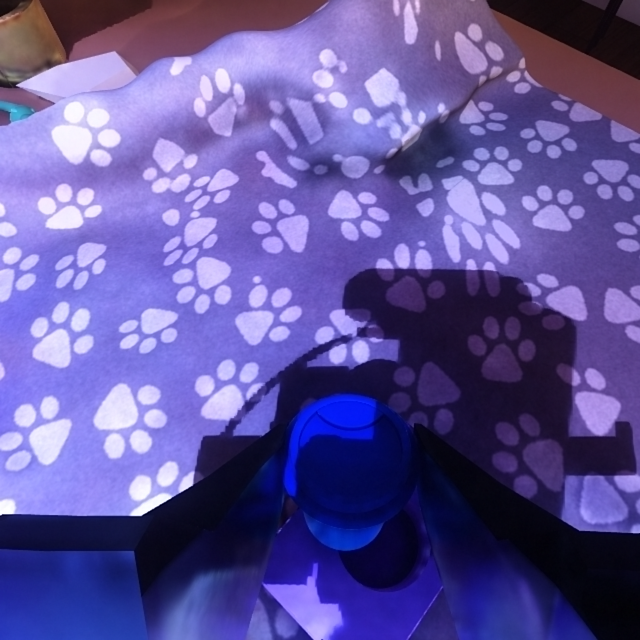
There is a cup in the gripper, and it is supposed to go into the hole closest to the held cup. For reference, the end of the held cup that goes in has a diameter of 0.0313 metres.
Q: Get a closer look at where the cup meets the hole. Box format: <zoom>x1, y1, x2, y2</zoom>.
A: <zoom>160, 370, 430, 640</zoom>
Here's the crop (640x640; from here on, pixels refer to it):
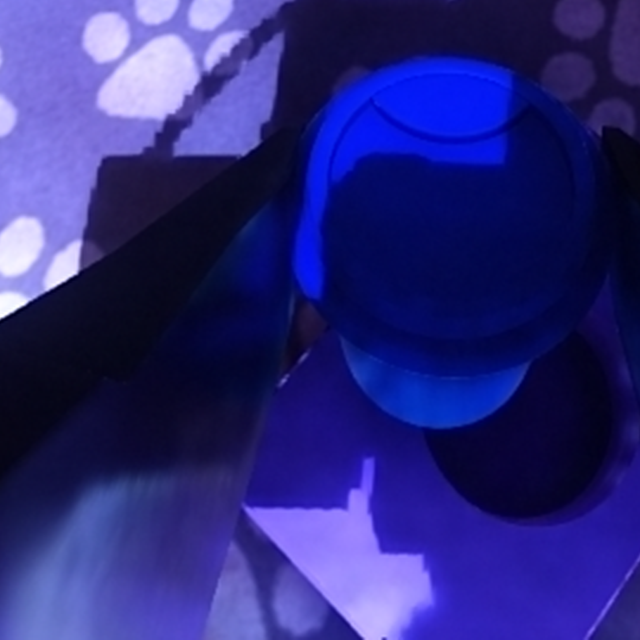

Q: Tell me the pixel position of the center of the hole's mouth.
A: [529, 397]

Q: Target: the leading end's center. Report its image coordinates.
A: [436, 329]

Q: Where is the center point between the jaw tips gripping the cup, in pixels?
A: [446, 162]

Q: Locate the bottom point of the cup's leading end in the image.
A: [440, 431]

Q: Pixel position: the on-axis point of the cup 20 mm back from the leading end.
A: [442, 269]

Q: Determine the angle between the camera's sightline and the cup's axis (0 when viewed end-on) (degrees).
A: 21

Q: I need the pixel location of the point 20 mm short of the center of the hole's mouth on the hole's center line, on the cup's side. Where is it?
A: [544, 389]

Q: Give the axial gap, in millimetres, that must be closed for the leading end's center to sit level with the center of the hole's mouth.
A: Hard to tell from nearly end-on: roughly 0 to 14 mm. A look from the side would help.

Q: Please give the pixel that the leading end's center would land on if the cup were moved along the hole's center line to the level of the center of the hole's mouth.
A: [435, 337]

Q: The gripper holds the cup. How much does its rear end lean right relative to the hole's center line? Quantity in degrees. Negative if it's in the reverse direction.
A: 1

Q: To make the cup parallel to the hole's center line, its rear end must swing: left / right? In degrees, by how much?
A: 1 deg left

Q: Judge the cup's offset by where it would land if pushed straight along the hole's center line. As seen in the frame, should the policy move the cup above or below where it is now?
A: Below

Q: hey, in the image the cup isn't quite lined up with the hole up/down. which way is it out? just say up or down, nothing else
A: up

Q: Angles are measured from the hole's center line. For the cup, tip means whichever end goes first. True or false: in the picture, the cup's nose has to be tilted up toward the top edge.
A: True

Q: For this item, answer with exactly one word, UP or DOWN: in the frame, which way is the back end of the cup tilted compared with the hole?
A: UP

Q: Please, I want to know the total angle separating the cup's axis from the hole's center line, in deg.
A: 15
